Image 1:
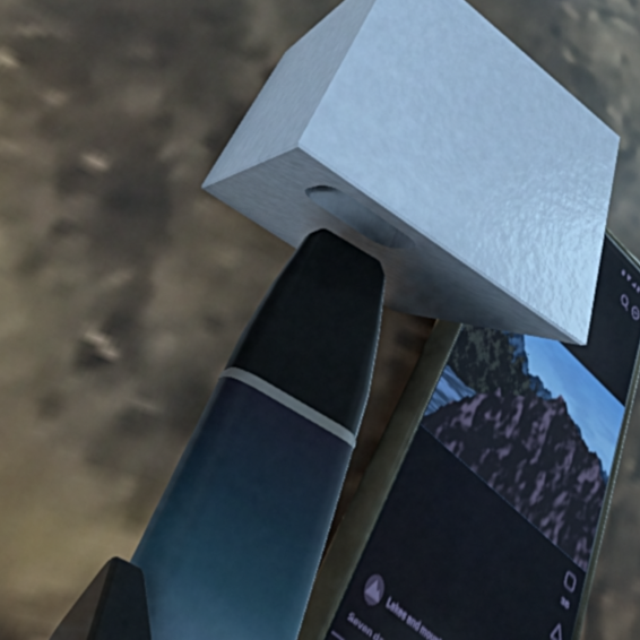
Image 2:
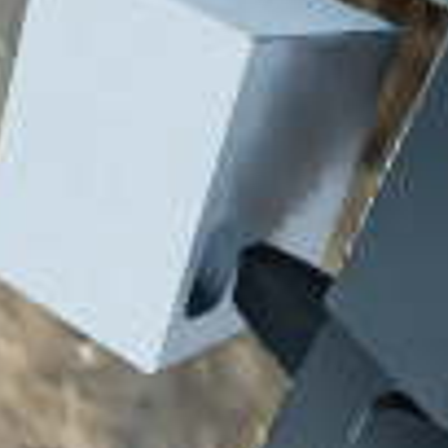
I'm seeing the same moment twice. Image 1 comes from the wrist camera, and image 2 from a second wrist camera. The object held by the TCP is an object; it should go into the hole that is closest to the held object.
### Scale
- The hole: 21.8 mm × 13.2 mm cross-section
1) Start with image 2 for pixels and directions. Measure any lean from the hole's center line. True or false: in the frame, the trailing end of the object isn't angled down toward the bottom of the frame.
False
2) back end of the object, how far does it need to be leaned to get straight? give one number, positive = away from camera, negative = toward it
+8°
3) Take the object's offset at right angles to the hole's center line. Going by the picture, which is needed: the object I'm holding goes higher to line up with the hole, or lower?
lower
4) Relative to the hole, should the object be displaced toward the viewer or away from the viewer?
Toward the viewer
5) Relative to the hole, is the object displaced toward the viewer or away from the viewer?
Away from the viewer
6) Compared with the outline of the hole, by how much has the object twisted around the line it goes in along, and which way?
Anticlockwise, 12°.
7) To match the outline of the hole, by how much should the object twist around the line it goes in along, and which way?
Clockwise, 12°.
